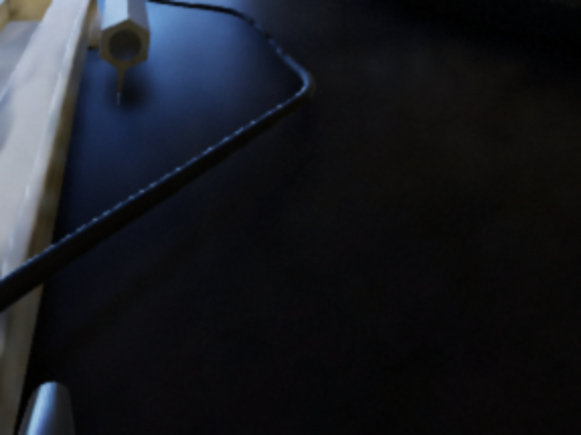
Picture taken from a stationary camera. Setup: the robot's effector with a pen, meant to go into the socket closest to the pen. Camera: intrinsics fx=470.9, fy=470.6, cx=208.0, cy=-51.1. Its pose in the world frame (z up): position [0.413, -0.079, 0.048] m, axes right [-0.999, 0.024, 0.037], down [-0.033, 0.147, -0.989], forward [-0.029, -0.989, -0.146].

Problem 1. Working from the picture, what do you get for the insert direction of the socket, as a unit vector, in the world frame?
[0.16, -0.99, 0.00]

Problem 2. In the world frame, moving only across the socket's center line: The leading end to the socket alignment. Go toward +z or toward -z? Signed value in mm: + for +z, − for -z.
4.2

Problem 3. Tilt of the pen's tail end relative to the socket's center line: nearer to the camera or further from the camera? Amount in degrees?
Can't tell exactly from this view: probably between 10° nearer and 35° further. I'd look again from closer, or from another side.

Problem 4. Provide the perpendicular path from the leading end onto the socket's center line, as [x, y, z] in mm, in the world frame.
[-8.4, -1.3, 4.2]

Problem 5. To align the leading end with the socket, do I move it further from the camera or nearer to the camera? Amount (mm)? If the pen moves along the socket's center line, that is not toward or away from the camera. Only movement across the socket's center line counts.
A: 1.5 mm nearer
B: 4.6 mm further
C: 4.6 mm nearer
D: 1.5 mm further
C

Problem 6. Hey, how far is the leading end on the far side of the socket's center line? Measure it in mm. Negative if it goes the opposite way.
4.6

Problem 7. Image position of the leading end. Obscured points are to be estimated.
(49, 399)

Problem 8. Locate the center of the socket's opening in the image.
(124, 45)

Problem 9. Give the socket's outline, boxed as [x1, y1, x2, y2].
[108, 29, 141, 60]

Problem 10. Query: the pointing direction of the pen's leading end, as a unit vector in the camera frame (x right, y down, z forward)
[-0.22, -0.10, 0.97]

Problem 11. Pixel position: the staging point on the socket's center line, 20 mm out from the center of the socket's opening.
(125, 71)

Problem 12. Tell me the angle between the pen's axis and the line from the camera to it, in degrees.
48°

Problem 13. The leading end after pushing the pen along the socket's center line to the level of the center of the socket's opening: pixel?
(96, 59)
